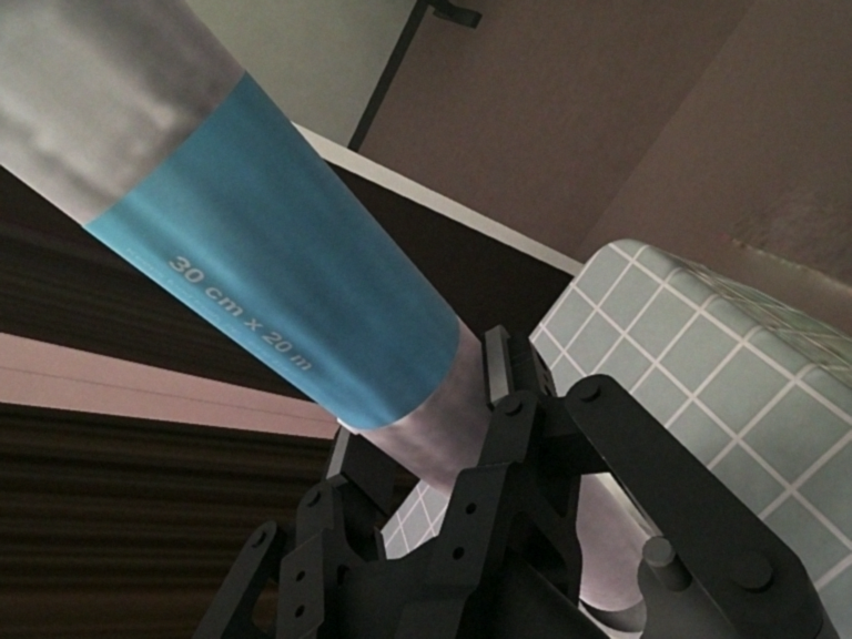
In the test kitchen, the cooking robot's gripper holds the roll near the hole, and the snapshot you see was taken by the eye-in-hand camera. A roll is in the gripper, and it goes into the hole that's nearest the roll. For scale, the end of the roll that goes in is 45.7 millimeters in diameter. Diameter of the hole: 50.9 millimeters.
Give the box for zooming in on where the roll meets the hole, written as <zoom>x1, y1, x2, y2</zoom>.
<zoom>390, 209, 820, 639</zoom>
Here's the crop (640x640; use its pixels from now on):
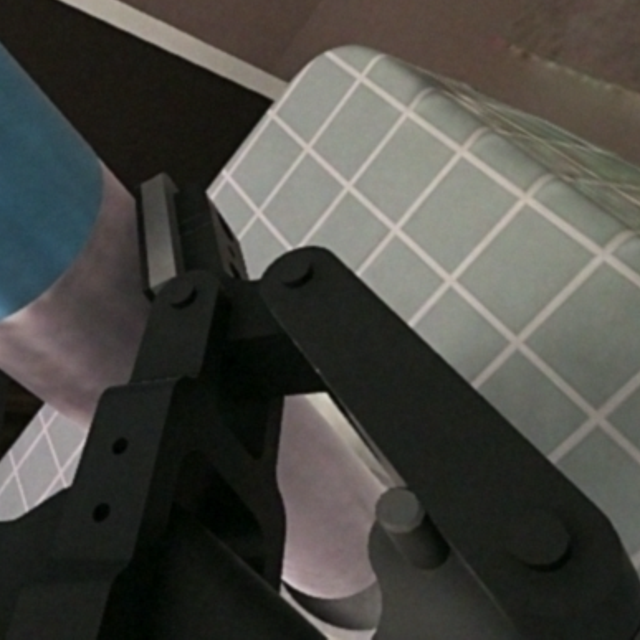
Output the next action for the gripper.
Tilt the roll's tail end 15.1 deg right and 7.4 deg down in the image, pivoting on its leading end. Shift the roll 0.005 m right and 0.004 m down in the image. Then guide it straight in.
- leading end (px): (326, 524)
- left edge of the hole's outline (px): (270, 550)
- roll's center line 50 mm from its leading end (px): (267, 469)
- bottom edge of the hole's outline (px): (362, 630)
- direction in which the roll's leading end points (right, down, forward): [0.56, 0.60, 0.58]
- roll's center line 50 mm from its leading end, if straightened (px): (316, 486)
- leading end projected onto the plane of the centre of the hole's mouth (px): (329, 534)
